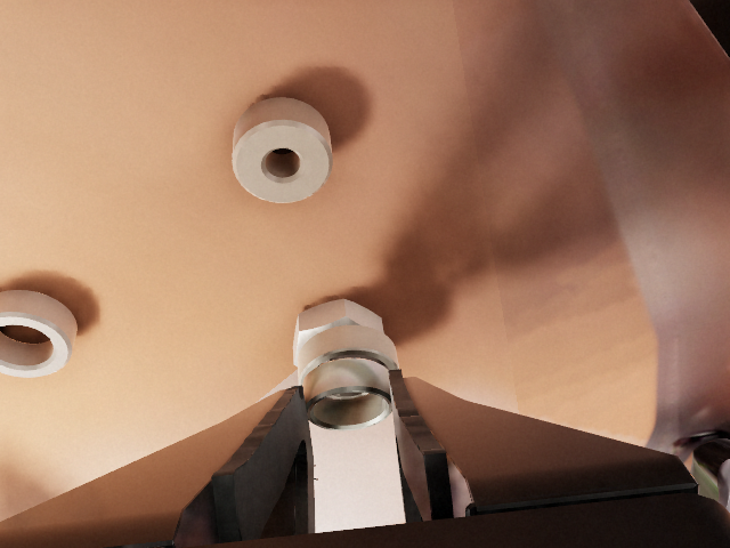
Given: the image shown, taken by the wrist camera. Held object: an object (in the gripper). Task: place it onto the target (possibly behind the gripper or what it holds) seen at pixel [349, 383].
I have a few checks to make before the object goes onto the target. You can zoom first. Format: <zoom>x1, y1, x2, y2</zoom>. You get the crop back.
<zoom>220, 260, 460, 500</zoom>
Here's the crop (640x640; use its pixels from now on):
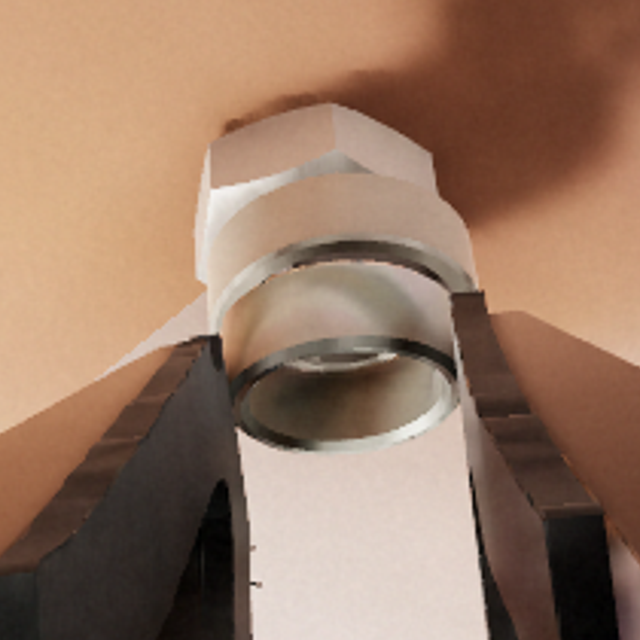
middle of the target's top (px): (346, 329)
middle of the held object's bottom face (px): (338, 319)
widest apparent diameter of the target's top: 272 px
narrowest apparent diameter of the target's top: 173 px
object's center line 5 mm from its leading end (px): (344, 379)
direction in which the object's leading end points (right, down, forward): [-0.09, -0.79, 0.61]
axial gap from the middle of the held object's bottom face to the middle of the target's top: 6 mm
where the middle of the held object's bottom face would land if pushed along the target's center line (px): (333, 261)
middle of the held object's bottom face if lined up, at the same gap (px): (351, 387)
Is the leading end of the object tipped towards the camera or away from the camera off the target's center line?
towards
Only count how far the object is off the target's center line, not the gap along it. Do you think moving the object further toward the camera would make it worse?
Yes
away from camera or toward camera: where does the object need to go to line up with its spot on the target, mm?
away from camera, 8 mm
